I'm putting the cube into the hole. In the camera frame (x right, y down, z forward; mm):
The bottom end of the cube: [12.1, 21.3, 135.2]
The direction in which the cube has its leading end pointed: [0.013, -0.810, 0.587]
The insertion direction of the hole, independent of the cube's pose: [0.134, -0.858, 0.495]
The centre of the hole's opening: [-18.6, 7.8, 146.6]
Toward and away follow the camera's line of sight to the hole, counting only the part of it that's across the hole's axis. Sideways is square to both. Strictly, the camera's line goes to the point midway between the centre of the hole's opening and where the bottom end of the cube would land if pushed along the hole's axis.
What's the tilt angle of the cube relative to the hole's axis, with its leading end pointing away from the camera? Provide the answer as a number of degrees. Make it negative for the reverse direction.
6.6
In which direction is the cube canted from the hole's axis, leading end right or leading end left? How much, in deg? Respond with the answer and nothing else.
left, 6.4°
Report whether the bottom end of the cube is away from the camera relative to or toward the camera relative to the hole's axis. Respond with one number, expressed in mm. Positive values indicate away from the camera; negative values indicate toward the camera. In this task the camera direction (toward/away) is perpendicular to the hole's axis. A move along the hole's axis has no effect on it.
-5.8
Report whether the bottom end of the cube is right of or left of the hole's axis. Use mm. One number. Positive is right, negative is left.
32.4
